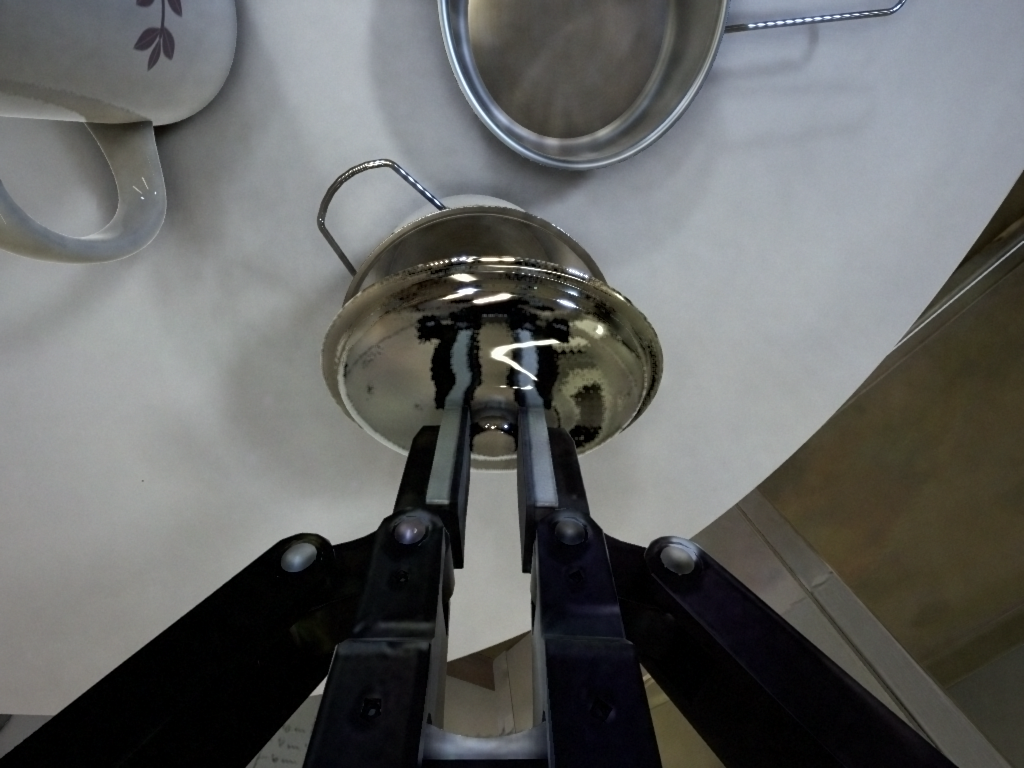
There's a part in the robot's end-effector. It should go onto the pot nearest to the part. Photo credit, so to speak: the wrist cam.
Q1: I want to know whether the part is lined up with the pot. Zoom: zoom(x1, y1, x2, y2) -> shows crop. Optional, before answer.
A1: zoom(230, 150, 800, 720)
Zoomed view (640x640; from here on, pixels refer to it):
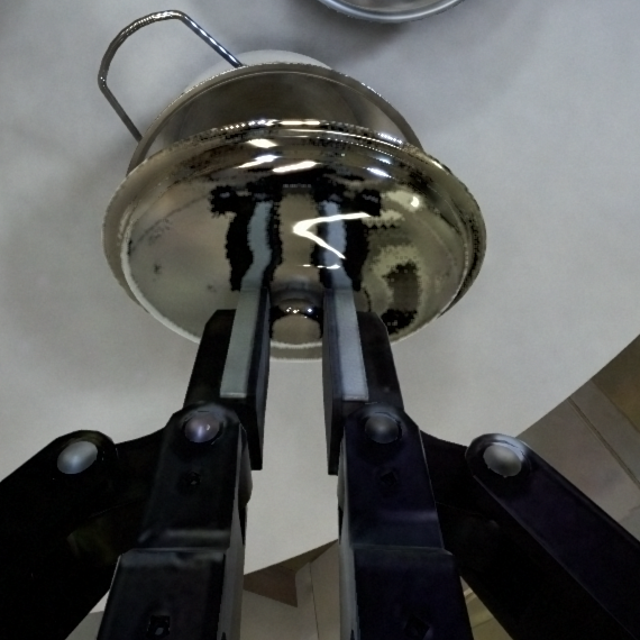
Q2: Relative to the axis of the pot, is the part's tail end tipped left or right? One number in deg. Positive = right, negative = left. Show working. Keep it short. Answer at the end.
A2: Leading end at x=296, y=270
10 mm back along its center line: x=295, y=303
If it were straight, that would be at x=300, y=290
The difference has a component of 6.8 px left
At about 4.08 px/mm, that's 6.8 / 4.08 = 1.7 mm
Its tail end leans asin(1.7 / 10) = 10° that way, so its leading end points right
Answer: -10
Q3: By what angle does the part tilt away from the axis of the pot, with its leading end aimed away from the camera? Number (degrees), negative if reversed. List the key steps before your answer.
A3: If it were straight, the part would be seen about 29° from end-on
It's seen about 54° from end-on
Its tail end leans 54 - 29 = 25° farther from the camera, so its leading end points closer to the camera
Answer: -25
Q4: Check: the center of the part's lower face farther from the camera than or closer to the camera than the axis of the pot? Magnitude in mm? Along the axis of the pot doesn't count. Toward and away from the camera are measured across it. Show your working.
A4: Leading end at x=296, y=270, pot at x=284, y=228
Gap along the axis ≈ 26.7 mm
Pushed straight on, it lands at x=288, y=228
Its miss has a component of 1.1 px farther from the camera
Scale that way ≈ 2.98 px/mm
Offset = 1.1 / 2.98 = 0.4 mm
Answer: 0.4 mm farther
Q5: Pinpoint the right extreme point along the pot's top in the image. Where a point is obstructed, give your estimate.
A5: x=436, y=199
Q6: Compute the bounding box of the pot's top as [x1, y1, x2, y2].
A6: [120, 61, 434, 352]
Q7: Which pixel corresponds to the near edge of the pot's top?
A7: x=252, y=63
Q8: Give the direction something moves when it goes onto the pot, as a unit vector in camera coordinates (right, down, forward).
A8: [-0.13, -0.46, 0.88]
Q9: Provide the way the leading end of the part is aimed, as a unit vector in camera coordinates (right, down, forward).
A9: [-0.01, -0.80, 0.60]
